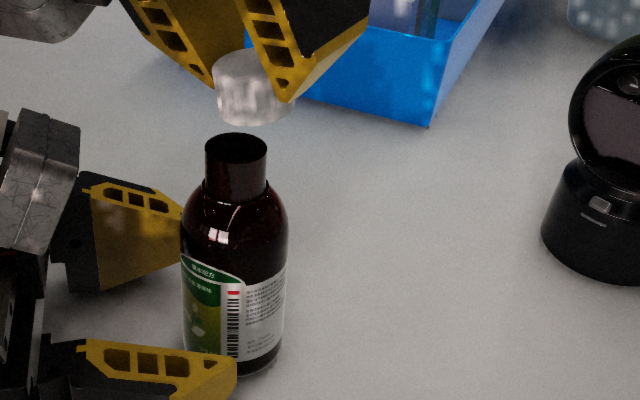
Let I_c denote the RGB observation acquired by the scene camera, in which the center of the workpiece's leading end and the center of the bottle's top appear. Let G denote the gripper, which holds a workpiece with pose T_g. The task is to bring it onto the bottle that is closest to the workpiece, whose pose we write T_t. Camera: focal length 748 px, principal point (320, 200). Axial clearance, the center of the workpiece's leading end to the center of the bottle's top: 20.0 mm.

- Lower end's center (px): (257, 108)
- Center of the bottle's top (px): (236, 147)
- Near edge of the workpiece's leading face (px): (257, 126)
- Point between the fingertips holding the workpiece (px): (260, 92)
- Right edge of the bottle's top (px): (267, 148)
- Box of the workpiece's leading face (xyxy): [220, 91, 294, 126]
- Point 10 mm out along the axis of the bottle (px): (236, 126)
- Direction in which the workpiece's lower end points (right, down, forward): [0.11, 0.82, 0.56]
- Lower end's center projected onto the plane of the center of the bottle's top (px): (256, 152)
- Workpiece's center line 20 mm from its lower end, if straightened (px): (258, 61)
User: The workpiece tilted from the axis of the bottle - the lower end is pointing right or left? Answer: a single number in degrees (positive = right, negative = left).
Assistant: +11
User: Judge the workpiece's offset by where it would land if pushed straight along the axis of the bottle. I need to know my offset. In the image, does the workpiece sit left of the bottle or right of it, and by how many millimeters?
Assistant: Right of it, 8 mm
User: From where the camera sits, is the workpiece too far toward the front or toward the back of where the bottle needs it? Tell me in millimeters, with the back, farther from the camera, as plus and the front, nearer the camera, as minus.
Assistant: -3 mm
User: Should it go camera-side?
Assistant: No.
